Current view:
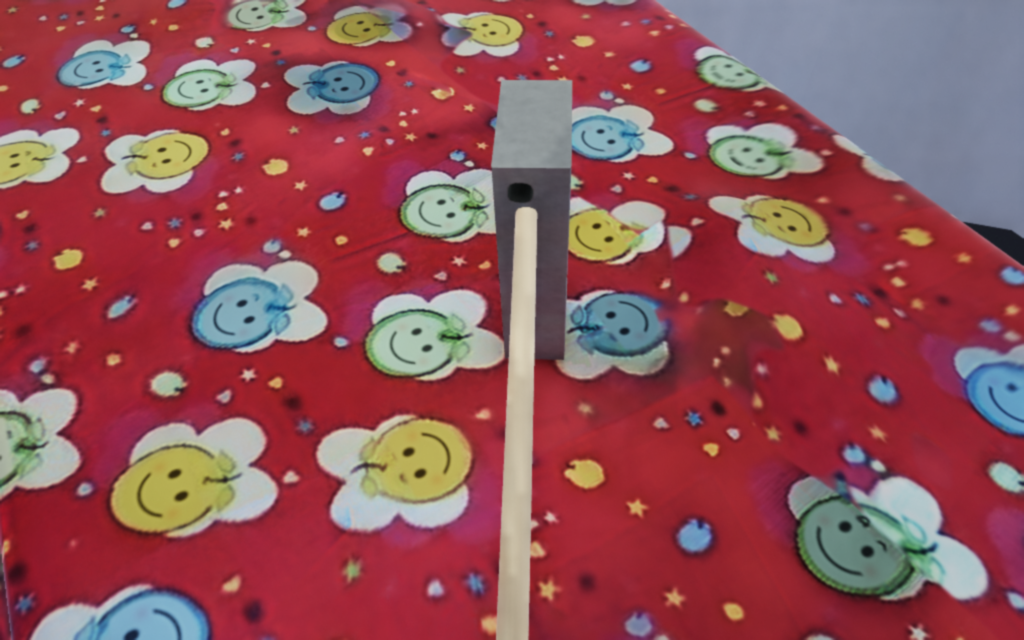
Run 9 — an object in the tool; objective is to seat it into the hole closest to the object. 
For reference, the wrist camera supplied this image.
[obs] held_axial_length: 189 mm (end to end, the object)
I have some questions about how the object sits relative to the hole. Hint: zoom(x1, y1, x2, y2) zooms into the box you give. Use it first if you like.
zoom(430, 100, 650, 320)
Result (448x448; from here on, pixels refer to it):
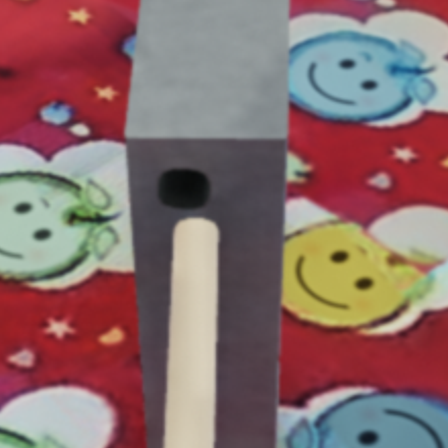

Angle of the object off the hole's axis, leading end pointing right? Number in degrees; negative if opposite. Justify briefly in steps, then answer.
Leading end at (196, 231)
20 mm back along its center line: (191, 369)
If it were straight, that would be at (187, 371)
The difference has a component of 4.4 px right
At about 10.21 px/mm, that's 4.4 / 10.21 = 0.4 mm
Its tail end leans asin(0.4 / 20) = 1° that way, so its leading end points left
So: -1

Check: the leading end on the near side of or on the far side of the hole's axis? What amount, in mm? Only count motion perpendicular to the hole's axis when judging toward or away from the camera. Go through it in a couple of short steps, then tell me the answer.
Leading end at (196, 231), hole at (183, 189)
Gap along the axis ≈ 10.1 mm
Pushed straight in, it lands at (200, 169)
Its miss has a component of 20.9 px to the near side
Scale that way ≈ 6.9 px/mm
Offset = 20.9 / 6.9 = 3.0 mm
So: near side, 3.0 mm
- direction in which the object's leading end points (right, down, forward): [0.04, -0.77, 0.64]
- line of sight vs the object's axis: 42°
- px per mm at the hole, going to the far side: 6.8
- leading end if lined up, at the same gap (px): (179, 251)
